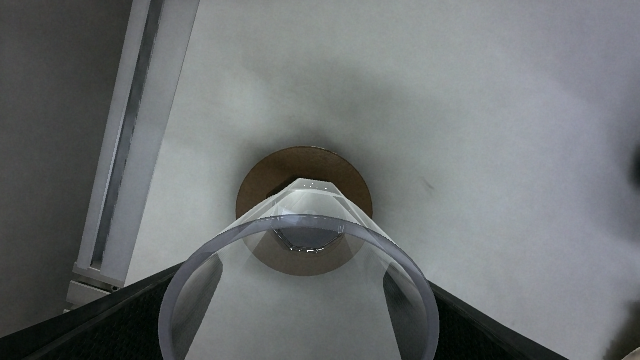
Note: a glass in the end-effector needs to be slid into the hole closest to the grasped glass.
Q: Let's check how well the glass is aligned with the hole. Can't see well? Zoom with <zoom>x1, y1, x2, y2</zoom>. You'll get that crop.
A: <zoom>220, 50, 530, 360</zoom>
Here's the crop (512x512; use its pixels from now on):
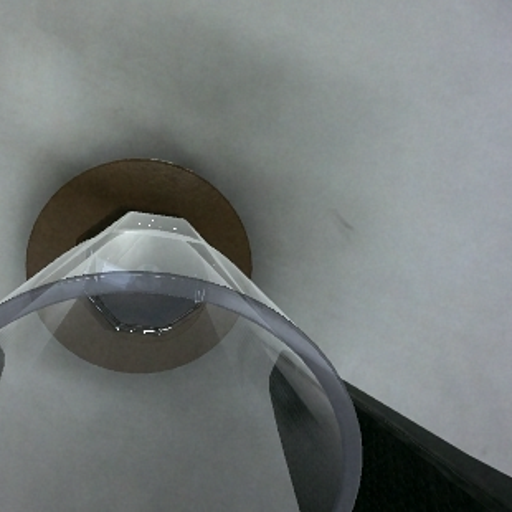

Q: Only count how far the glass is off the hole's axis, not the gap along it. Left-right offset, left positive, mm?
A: -3.3 mm

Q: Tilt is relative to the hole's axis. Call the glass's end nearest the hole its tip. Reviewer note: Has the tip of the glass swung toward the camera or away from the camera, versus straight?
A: The tip has swung 2° toward the camera.

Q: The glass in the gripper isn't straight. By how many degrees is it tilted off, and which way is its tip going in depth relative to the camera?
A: 2°, tip toward the camera
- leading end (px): (148, 276)
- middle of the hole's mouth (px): (139, 273)
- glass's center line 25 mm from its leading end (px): (146, 311)
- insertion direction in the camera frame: [-0.02, -0.19, 0.98]
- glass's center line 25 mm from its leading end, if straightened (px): (145, 308)
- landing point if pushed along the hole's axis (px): (148, 272)
